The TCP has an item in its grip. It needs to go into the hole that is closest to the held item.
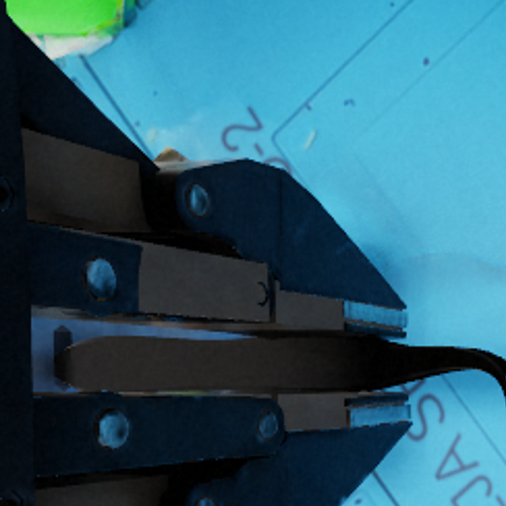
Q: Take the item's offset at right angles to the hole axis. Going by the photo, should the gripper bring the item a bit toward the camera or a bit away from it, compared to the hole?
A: A bit away from the camera, 2 mm.
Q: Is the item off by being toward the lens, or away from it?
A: Toward the lens, 2 mm.
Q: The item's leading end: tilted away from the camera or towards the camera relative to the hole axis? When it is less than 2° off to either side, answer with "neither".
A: Away
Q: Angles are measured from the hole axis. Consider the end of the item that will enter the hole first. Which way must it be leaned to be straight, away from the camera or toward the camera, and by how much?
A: Toward the camera, 4°
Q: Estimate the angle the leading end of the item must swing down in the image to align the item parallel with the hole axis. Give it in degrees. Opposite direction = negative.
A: 0
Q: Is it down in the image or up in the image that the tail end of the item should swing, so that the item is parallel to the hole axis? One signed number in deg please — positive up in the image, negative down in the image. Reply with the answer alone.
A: 0
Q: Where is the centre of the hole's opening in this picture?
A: (63, 358)
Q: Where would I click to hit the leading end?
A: (59, 366)
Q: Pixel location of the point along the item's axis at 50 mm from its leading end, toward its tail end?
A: (261, 365)
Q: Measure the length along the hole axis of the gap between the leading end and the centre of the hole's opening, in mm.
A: 1 mm
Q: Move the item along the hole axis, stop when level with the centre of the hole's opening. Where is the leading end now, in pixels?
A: (55, 366)
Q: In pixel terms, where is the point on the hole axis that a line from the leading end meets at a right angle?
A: (67, 358)
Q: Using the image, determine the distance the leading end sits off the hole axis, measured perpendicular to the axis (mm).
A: 2 mm
